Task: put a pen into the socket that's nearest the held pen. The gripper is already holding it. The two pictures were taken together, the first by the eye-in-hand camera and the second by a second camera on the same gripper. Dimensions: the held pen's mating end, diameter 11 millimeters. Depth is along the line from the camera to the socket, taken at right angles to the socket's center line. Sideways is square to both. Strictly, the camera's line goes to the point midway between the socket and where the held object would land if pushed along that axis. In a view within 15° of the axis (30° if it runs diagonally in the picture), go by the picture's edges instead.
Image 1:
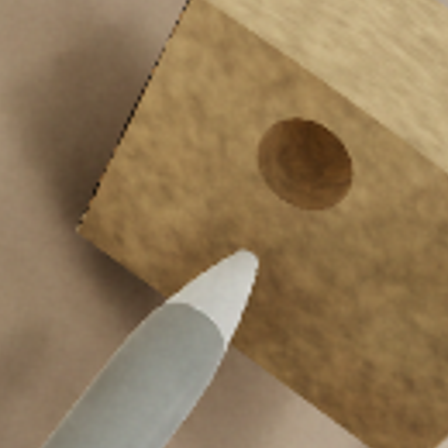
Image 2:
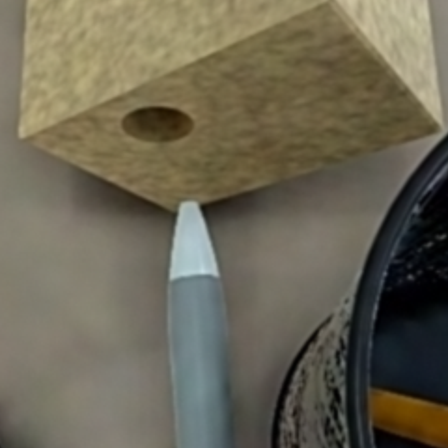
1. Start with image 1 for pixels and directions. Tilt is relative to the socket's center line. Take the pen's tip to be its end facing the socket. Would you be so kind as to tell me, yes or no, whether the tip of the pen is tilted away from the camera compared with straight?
No
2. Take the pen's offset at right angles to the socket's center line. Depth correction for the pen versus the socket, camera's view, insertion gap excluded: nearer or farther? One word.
nearer
